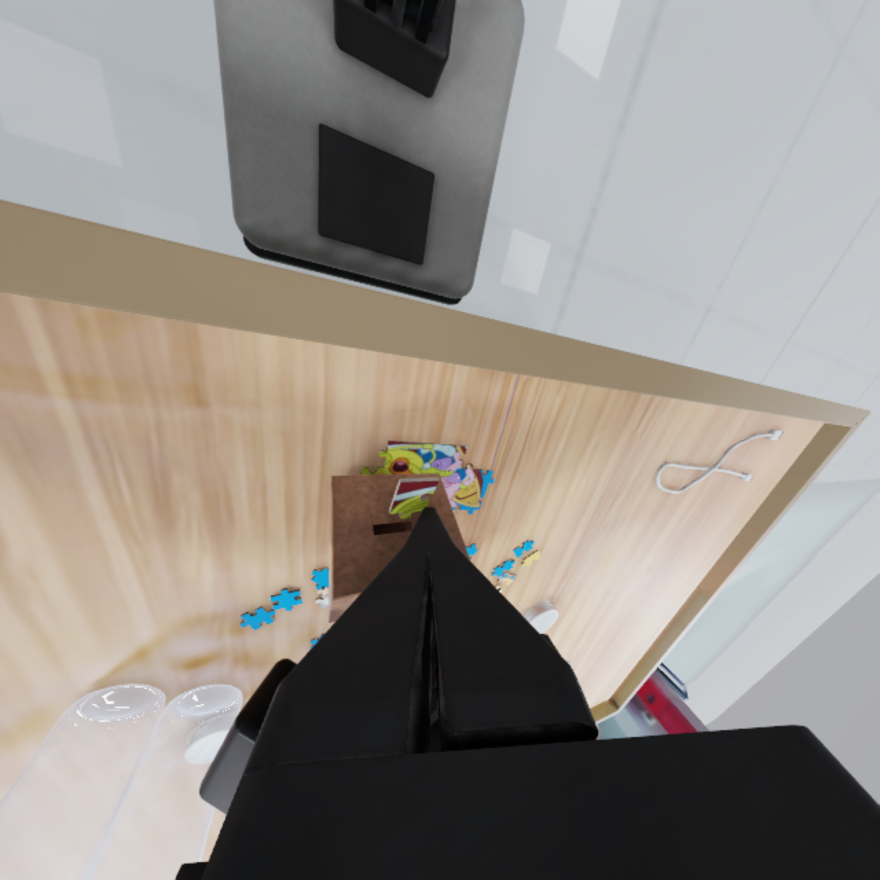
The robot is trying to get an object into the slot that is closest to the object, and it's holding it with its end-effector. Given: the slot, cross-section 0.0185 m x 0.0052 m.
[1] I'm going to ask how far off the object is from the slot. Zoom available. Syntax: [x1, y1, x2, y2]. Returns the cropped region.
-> [320, 450, 460, 590]
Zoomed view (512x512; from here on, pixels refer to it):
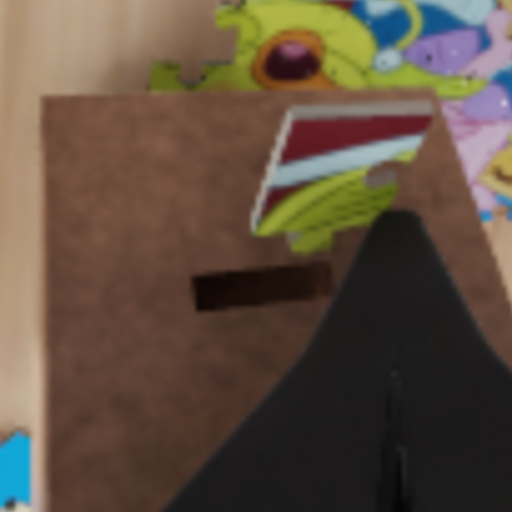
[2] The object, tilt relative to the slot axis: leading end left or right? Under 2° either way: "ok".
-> ok
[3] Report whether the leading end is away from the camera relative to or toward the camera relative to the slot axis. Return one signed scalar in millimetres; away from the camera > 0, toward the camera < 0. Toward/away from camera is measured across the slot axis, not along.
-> -4
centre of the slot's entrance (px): [265, 285]
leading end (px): [307, 246]
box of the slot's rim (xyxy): [191, 260, 337, 313]
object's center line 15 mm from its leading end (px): [339, 169]
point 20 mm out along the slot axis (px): [298, 198]
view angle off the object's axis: 34°
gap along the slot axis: 17 mm
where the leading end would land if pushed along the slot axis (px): [277, 318]
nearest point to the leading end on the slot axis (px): [293, 212]
